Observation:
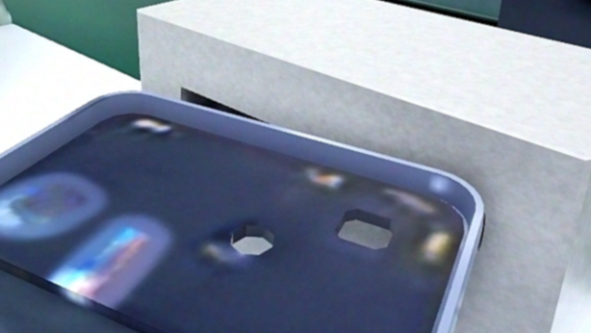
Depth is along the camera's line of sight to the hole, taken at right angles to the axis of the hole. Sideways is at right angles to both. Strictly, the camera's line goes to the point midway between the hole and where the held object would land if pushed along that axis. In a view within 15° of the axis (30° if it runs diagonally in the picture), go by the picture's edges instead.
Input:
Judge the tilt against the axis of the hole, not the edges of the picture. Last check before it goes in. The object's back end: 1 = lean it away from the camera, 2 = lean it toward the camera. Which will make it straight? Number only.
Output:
1
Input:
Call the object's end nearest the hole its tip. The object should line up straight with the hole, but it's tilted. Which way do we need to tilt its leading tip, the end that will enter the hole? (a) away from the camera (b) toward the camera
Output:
b
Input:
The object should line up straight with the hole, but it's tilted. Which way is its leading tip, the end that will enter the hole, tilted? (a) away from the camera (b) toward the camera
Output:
a
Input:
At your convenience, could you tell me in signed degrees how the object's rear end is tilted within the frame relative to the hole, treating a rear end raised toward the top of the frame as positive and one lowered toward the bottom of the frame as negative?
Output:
-12°
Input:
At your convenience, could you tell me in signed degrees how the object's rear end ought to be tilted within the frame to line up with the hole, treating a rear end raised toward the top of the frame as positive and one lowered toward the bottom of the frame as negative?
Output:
+12°
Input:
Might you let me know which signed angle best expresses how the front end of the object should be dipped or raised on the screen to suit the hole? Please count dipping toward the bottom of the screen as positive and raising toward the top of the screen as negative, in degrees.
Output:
+12°
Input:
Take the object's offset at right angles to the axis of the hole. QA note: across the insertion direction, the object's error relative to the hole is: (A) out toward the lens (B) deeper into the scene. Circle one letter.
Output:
A
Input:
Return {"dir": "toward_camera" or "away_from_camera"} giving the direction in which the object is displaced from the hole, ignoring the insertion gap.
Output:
{"dir": "toward_camera"}
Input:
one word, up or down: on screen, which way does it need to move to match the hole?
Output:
down
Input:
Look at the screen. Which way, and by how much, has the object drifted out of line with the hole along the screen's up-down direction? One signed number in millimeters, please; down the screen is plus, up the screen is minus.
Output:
-4.7 mm
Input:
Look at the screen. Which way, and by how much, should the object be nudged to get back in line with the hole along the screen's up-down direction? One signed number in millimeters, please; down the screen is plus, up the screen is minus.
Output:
+4.7 mm
